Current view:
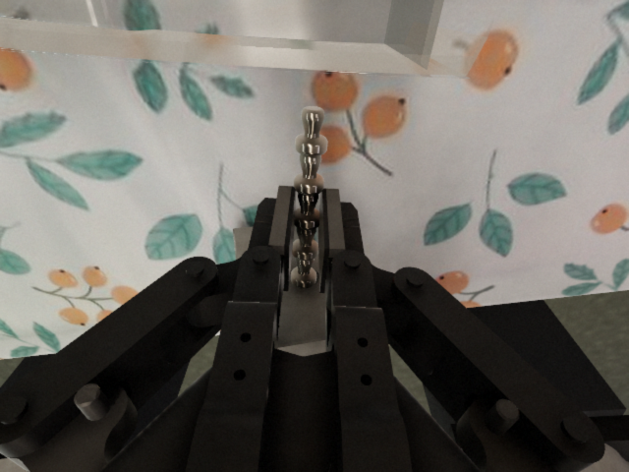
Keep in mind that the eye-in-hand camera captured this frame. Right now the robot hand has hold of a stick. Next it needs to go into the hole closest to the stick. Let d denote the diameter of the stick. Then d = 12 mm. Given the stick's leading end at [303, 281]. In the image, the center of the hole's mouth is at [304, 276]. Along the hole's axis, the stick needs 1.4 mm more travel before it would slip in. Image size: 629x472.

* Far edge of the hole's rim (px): [305, 267]
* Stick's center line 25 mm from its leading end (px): [305, 236]
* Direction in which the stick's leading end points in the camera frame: [-0.06, 0.83, 0.55]
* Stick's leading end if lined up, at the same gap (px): [305, 274]
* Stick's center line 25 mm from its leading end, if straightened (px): [305, 236]
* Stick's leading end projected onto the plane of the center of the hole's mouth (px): [303, 283]

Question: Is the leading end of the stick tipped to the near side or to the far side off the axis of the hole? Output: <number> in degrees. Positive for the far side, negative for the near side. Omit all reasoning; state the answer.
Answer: 0

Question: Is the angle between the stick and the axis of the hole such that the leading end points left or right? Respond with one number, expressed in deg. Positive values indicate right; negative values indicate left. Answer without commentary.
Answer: -1

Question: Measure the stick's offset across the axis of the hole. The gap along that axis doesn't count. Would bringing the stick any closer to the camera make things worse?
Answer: Yes

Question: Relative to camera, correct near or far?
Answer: Far
